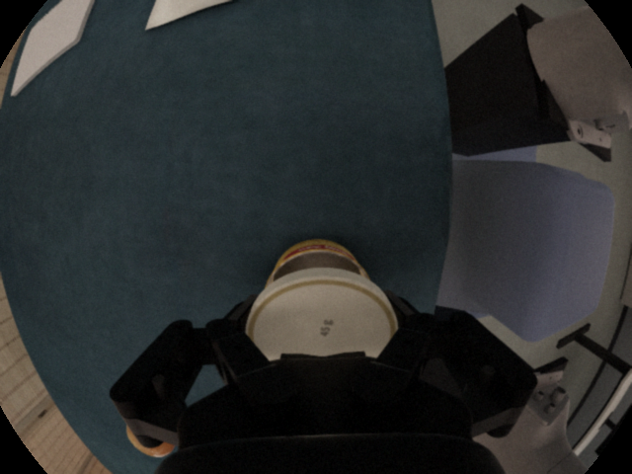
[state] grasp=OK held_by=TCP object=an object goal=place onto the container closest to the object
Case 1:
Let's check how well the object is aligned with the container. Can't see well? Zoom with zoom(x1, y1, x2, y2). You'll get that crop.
zoom(230, 180, 440, 390)
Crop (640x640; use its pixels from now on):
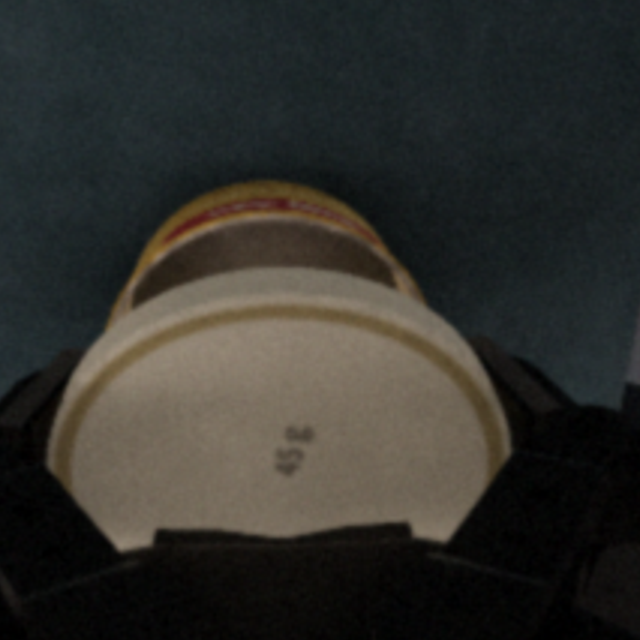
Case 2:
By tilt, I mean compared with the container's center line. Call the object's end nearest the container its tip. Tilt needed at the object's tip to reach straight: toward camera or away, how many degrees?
Away, 8°
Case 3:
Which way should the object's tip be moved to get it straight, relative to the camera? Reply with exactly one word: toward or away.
away
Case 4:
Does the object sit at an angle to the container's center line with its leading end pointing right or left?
Right
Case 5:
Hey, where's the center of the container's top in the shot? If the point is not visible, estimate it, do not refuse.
(271, 377)
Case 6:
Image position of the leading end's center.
(279, 465)
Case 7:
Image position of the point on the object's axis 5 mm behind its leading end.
(280, 484)
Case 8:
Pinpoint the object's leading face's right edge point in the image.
(497, 442)
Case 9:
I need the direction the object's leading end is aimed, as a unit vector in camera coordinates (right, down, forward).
[-0.01, -0.32, 0.95]
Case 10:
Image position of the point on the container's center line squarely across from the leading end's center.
(279, 463)
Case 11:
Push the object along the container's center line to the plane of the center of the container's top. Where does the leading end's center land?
(271, 379)
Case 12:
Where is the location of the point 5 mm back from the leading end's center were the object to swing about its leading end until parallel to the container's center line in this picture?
(280, 481)
